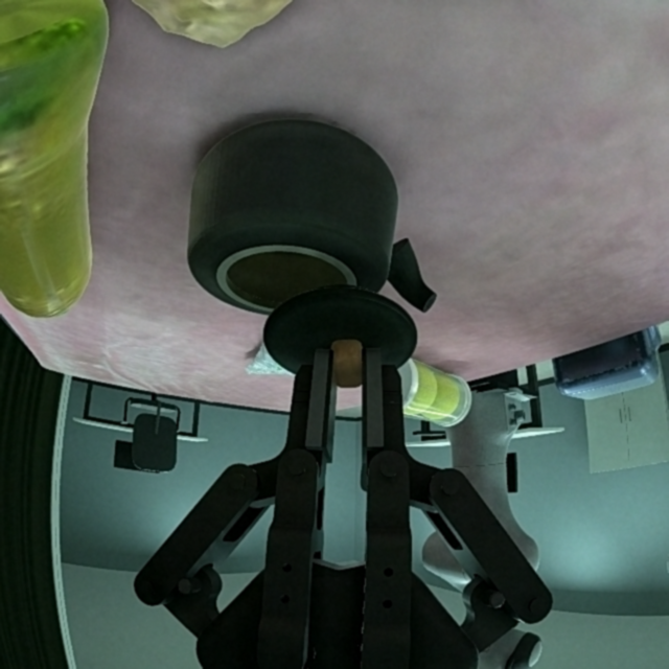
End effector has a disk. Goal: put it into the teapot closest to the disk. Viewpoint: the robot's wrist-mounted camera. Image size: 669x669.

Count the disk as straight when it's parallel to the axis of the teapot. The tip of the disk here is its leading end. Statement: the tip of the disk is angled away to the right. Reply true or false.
true
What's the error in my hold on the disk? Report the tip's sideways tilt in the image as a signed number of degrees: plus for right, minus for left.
2°
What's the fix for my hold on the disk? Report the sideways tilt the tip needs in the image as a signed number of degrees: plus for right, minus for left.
-2°
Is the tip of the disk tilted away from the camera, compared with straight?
Yes
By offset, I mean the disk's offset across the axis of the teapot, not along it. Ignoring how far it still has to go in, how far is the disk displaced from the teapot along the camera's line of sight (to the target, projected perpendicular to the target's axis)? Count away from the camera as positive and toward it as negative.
+4.0 mm
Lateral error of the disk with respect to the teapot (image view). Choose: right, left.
Right
